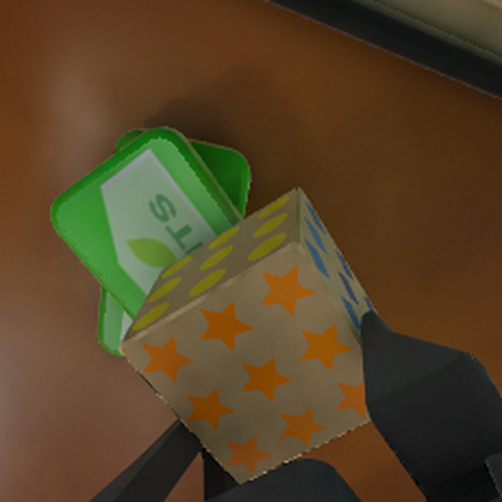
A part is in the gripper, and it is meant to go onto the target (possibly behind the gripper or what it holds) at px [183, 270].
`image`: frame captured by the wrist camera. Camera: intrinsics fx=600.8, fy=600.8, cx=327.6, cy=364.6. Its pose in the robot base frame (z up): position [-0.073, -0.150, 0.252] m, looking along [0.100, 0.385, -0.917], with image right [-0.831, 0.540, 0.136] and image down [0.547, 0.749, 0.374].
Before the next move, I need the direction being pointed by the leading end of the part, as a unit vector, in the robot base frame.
[-0.16, -0.06, -0.99]
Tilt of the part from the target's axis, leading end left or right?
right
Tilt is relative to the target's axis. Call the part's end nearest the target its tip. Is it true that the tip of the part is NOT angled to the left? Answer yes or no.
yes
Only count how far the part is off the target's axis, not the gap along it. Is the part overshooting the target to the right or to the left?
right
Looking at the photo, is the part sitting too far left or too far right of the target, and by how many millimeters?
Too far right, 31 mm
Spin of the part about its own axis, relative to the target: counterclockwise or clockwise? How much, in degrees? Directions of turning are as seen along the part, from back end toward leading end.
clockwise, 2°
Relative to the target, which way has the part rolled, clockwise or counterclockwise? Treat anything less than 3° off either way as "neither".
neither
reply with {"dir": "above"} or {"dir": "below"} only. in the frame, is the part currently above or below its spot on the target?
{"dir": "below"}
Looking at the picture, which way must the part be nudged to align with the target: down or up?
Up
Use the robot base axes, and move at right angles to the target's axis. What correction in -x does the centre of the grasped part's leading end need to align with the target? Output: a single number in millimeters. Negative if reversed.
-22
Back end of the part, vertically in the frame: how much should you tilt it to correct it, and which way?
8°, up
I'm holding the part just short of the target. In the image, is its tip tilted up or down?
Up
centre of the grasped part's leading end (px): (274, 295)
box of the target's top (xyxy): [38, 119, 310, 398]
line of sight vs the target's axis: 14°
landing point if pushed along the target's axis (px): (272, 287)
